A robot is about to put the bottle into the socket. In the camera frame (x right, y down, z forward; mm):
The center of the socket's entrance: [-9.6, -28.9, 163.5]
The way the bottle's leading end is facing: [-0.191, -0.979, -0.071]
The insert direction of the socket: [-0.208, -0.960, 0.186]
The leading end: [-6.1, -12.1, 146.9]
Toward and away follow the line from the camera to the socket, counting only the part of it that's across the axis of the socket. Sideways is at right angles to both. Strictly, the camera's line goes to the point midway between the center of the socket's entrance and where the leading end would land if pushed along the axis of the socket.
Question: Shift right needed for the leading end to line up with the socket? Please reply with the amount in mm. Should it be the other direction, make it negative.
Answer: 0.4
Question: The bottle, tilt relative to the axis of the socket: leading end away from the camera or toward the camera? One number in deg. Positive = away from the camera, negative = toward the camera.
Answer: -15
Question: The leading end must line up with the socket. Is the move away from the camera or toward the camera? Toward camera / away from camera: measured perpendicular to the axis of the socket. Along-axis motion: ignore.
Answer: Away
